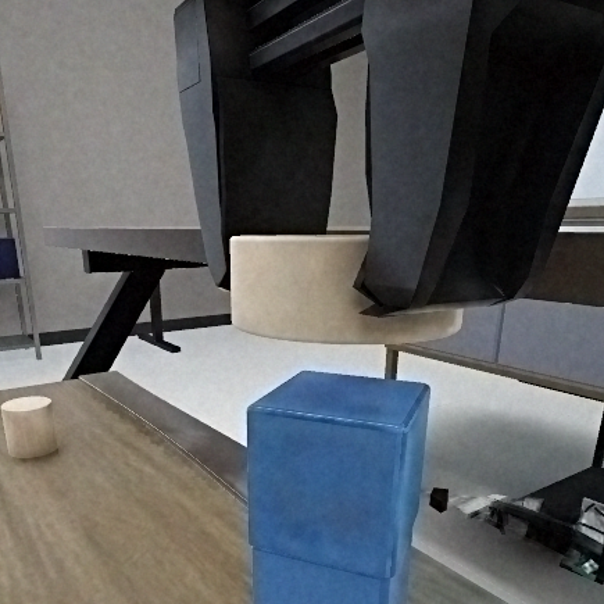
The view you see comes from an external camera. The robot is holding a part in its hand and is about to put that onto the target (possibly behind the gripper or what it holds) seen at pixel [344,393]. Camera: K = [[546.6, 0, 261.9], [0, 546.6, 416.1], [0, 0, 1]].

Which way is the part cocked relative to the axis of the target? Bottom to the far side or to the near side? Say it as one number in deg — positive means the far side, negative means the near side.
-0.9
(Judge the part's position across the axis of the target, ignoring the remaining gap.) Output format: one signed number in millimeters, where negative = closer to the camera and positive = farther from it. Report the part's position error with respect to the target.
-3.1
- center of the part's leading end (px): (343,323)
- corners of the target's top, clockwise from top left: (243,405), (300,368), (433,382), (407,428)
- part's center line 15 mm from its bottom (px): (347,237)
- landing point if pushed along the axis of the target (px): (339,397)
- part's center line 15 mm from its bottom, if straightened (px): (346,237)
